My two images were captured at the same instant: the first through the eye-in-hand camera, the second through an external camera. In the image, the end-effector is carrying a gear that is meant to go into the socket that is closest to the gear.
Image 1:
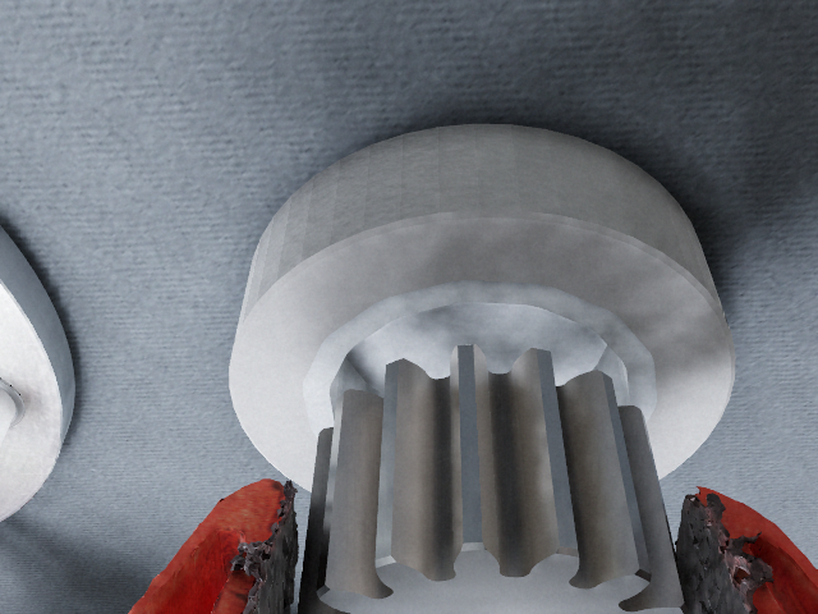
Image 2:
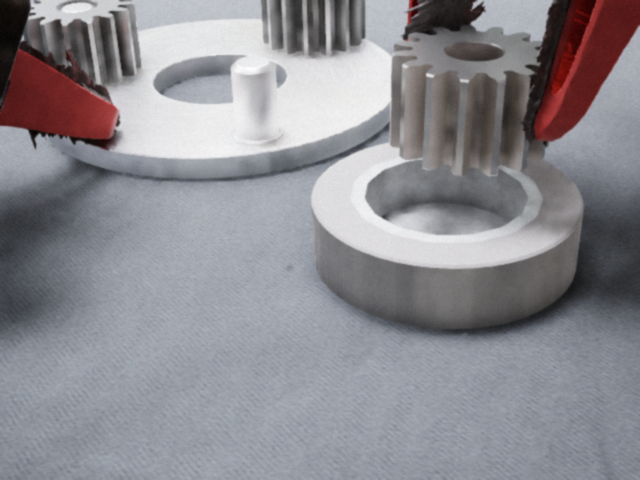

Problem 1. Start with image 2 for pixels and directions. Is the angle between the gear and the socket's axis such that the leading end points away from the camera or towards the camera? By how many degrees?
towards, 1°
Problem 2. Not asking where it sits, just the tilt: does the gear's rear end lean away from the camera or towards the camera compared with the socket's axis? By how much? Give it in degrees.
away, 1°
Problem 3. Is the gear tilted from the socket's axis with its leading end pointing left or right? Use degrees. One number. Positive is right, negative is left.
-1
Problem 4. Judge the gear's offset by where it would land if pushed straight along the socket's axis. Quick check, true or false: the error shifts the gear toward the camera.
False
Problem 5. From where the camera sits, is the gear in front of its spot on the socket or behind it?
behind
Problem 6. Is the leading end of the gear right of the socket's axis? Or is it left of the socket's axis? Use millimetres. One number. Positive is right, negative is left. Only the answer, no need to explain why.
5.3
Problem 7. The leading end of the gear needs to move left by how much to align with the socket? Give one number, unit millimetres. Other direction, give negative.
5.3
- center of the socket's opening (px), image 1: (478, 406)
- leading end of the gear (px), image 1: (481, 453)
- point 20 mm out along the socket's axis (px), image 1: (484, 528)
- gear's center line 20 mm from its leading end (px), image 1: (488, 598)
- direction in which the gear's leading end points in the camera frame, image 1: [0.02, -0.70, 0.72]
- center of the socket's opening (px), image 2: (445, 194)
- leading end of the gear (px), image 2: (468, 142)
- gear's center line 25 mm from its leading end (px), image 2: (474, 53)
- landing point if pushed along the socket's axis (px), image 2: (465, 185)
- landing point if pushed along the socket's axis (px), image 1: (477, 374)
